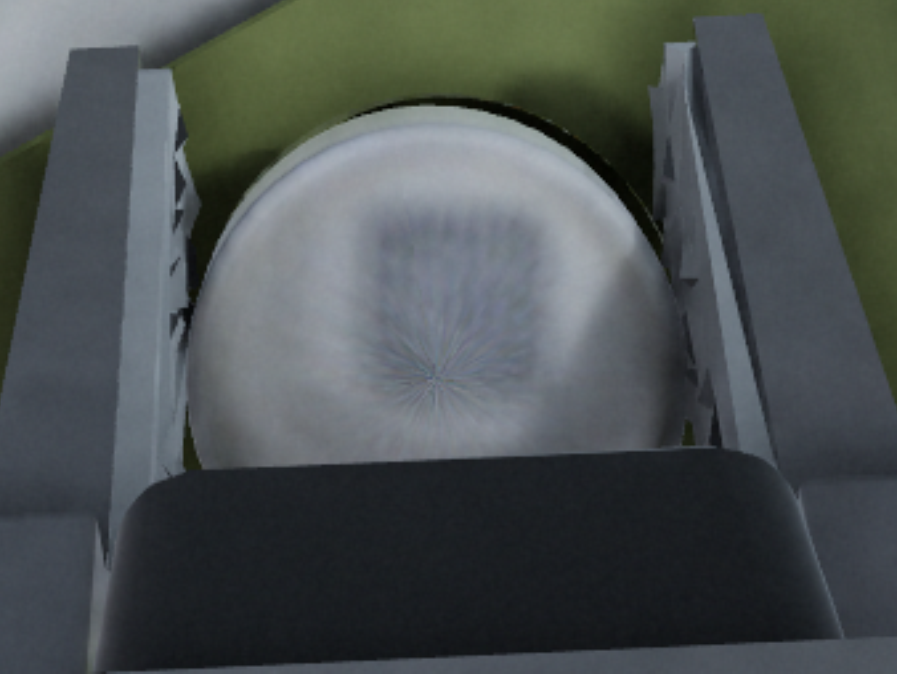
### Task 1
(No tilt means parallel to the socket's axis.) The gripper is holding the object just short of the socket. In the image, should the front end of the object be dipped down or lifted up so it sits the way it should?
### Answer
down
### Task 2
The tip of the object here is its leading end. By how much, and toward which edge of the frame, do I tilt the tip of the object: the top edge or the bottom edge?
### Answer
5° toward the bottom edge
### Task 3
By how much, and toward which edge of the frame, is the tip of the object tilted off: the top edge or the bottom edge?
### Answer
5° toward the top edge
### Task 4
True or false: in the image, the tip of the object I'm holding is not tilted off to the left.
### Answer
False
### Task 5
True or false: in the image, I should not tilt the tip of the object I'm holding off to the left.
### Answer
True
